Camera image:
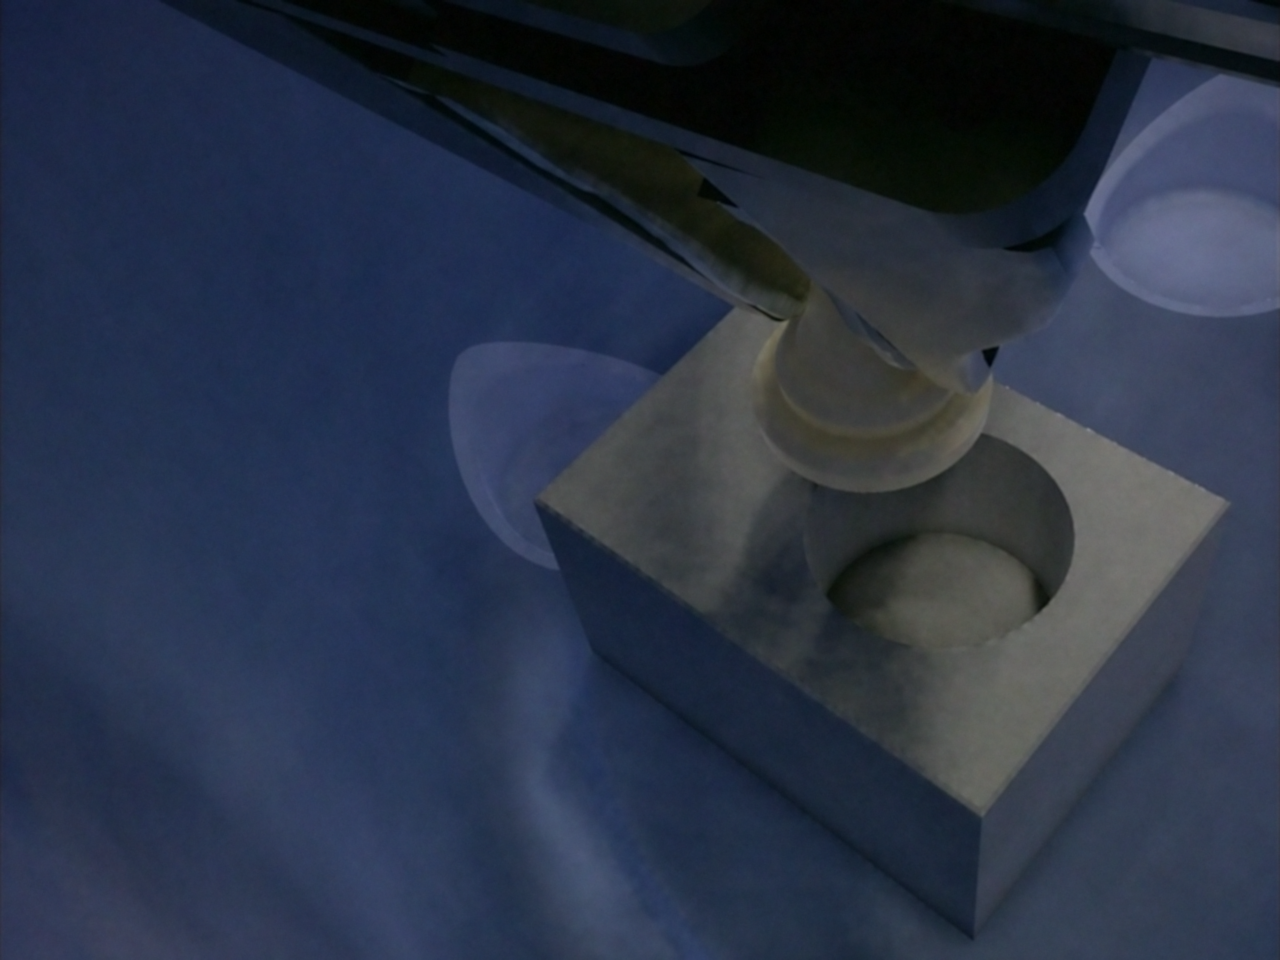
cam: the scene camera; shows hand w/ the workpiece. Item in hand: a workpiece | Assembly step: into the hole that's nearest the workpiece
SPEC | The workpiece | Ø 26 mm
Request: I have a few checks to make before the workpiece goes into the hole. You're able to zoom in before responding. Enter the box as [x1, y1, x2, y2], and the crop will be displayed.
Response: [600, 170, 1200, 770]
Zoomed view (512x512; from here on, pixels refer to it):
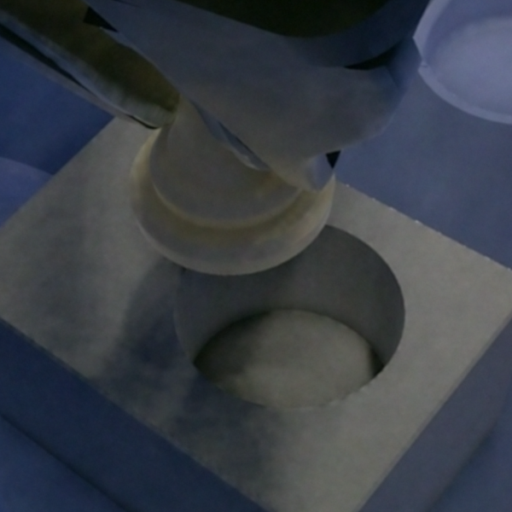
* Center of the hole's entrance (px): (287, 308)
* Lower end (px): (231, 194)
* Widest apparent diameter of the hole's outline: 232 px
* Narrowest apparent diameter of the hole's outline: 188 px
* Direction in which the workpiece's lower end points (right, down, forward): [0.17, 0.57, 0.80]
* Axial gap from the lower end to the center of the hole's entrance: 15.9 mm
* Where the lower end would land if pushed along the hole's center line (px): (235, 266)
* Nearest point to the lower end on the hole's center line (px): (287, 237)
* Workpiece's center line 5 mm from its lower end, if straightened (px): (229, 169)
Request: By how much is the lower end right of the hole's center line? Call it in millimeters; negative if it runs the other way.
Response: -6.9
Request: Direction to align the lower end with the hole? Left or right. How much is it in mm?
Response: 6.9 mm right
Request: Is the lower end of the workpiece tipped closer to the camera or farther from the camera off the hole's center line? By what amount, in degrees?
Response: 1° farther
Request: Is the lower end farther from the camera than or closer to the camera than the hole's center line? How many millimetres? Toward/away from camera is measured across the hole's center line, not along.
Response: 7.2 mm farther
